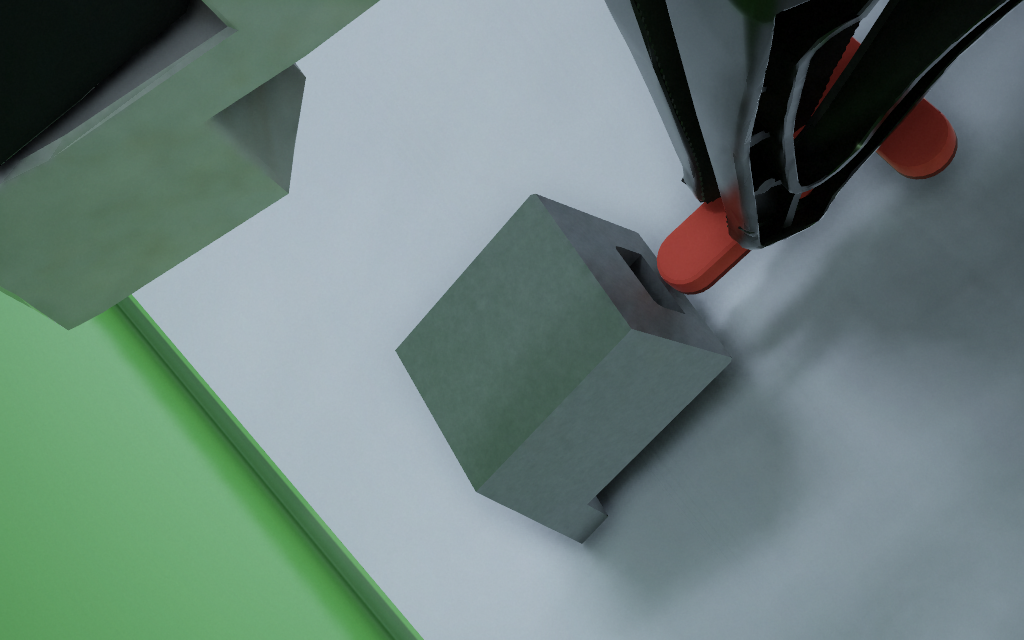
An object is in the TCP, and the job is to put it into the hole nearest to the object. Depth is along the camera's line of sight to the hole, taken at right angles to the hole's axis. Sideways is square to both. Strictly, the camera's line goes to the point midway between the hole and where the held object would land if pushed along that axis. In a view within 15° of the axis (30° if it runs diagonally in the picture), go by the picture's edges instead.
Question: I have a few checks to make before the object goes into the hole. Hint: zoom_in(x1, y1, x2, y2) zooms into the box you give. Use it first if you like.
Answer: zoom_in(590, 190, 740, 340)
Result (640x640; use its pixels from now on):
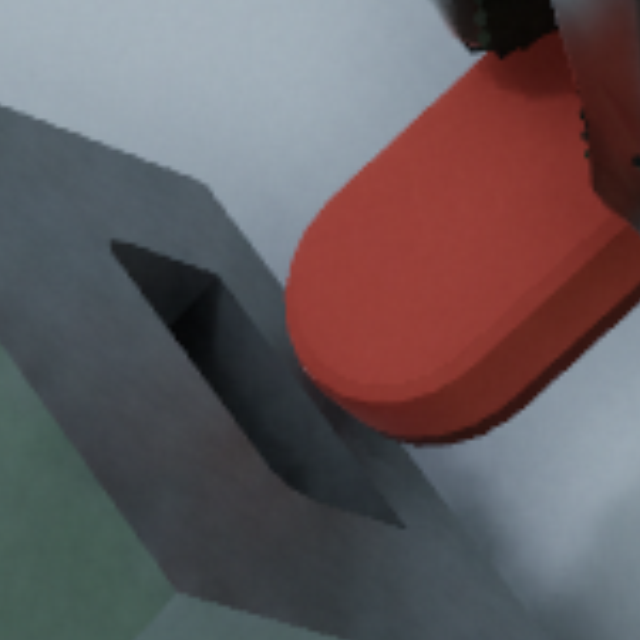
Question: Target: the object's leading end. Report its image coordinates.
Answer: [325, 390]
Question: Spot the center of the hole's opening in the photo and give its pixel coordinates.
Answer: [251, 380]
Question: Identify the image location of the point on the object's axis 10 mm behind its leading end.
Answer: [537, 192]
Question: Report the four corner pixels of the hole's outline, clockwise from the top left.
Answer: [95, 230], [218, 274], [408, 530], [287, 492]
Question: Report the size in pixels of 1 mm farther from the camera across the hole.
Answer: 8.4
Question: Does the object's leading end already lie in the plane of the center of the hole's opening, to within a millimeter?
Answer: yes
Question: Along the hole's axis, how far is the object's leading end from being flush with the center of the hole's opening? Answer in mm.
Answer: 0.7 mm
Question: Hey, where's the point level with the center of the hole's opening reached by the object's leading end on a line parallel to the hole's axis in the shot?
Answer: [310, 405]
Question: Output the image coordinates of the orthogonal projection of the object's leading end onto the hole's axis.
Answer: [265, 365]
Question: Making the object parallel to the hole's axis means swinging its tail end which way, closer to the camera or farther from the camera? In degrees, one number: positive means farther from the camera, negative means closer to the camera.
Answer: -10
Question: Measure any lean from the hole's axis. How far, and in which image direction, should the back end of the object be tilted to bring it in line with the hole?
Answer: 3° to the left
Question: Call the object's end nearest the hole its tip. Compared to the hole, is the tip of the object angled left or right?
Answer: Left.
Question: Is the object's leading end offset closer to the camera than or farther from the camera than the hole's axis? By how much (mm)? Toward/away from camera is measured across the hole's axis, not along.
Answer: farther, 2.6 mm
